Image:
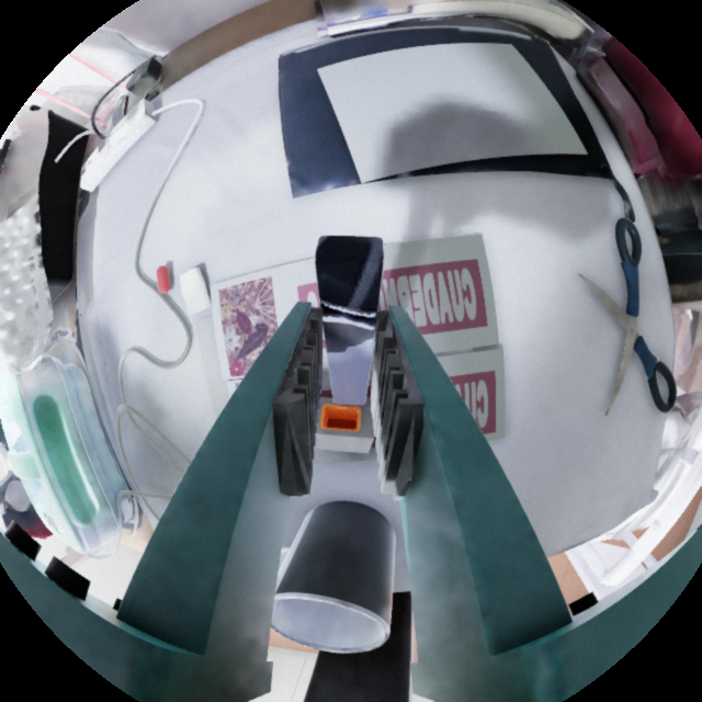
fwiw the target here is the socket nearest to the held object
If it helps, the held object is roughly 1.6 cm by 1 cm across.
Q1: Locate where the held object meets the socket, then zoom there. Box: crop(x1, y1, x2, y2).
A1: crop(270, 310, 400, 440)
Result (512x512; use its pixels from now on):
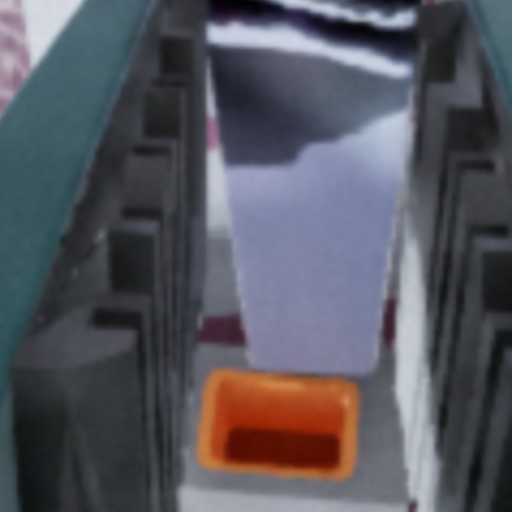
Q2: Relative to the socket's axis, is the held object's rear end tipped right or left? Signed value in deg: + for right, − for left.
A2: -1
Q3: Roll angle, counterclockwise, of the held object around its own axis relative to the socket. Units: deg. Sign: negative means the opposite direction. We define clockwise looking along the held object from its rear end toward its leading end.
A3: 2
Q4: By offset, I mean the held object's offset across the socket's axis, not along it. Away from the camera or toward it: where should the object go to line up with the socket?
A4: Toward it
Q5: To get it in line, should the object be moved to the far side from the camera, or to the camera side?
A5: To the camera side, 6.2 mm.
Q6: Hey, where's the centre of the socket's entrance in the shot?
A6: (278, 424)
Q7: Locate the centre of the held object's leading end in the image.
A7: (313, 339)
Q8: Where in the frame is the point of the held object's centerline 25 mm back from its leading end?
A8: (313, 252)
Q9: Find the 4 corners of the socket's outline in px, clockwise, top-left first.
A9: (218, 377), (347, 387), (341, 472), (208, 460)
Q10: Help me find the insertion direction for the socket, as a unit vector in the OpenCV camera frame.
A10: [-0.02, 0.52, 0.86]
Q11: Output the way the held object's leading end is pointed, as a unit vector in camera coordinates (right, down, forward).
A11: [0.00, 0.51, 0.86]
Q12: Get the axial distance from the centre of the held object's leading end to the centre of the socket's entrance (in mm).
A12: 16.1
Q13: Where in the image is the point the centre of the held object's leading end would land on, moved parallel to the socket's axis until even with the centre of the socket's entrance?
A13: (312, 381)
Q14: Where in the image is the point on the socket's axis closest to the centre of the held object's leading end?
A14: (276, 385)
